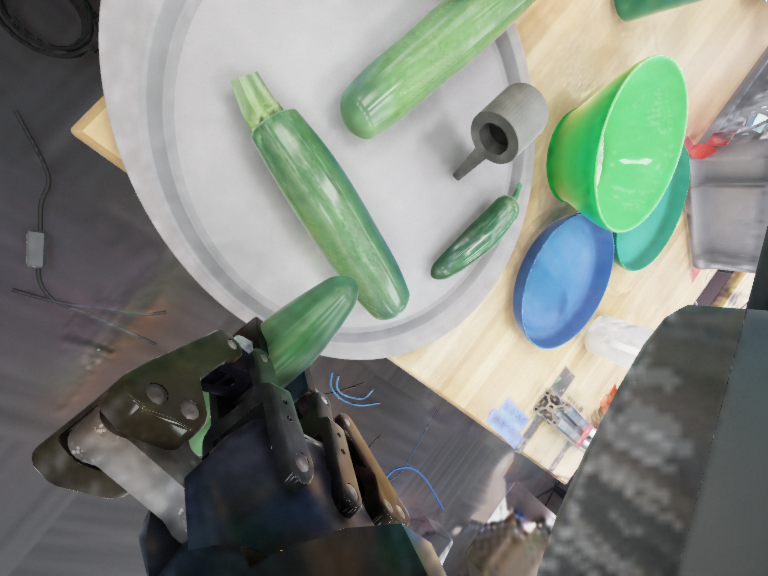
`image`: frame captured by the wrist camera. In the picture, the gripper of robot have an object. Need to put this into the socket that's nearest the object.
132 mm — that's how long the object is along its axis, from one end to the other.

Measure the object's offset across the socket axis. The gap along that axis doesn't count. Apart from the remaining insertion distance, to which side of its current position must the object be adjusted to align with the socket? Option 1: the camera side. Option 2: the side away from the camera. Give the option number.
2
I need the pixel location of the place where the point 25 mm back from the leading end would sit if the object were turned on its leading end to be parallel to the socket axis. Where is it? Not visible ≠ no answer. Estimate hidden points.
(324, 308)
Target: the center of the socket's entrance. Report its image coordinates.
(493, 139)
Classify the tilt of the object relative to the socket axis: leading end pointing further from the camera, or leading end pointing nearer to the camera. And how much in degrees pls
nearer, 5°
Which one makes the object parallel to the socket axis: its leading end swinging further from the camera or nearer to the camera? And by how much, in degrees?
further, 5°
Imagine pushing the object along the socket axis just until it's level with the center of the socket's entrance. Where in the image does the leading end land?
(504, 135)
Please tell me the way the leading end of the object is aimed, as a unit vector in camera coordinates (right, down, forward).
[0.72, -0.69, 0.06]
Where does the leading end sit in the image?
(354, 279)
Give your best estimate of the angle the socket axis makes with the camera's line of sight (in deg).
50°
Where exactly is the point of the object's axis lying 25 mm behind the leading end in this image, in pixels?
(324, 308)
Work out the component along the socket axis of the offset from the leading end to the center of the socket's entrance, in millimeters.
139.4 mm
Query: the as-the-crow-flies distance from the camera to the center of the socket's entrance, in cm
24.6 cm
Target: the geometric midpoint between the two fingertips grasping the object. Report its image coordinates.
(270, 347)
